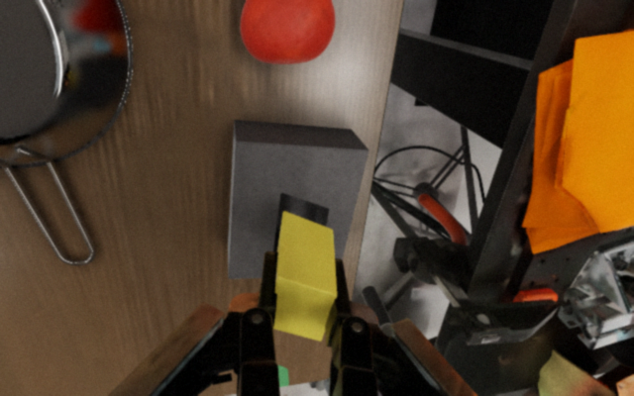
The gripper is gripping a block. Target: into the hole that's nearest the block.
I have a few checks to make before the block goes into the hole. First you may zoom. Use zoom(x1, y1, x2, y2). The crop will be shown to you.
zoom(130, 140, 380, 390)
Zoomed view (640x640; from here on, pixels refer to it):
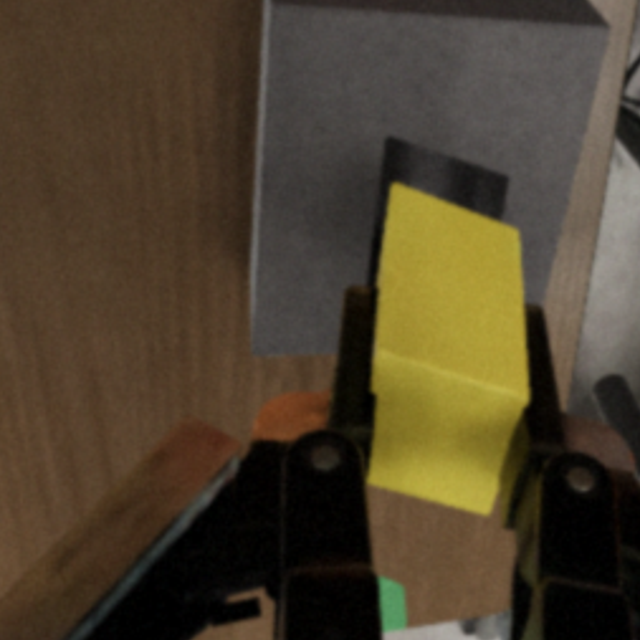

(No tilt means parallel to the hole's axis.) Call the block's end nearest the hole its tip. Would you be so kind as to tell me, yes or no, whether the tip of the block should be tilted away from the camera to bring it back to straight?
Yes

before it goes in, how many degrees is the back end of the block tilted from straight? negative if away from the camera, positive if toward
-7°

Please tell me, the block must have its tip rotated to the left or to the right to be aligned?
To the left.

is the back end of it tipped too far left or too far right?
left

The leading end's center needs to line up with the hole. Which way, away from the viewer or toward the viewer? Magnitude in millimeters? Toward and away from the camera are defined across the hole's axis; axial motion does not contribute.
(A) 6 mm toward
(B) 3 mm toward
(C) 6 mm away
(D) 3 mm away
C

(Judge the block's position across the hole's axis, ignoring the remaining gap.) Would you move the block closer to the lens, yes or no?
No

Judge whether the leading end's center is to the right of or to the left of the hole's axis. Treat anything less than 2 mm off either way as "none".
none

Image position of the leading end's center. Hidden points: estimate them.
(443, 271)

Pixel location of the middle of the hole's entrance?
(436, 234)

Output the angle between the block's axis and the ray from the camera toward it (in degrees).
48

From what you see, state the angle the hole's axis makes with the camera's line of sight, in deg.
37

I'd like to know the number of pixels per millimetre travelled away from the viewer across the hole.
3.5

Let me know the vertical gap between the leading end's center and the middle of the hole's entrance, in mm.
20

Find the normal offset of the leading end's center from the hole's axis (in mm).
6
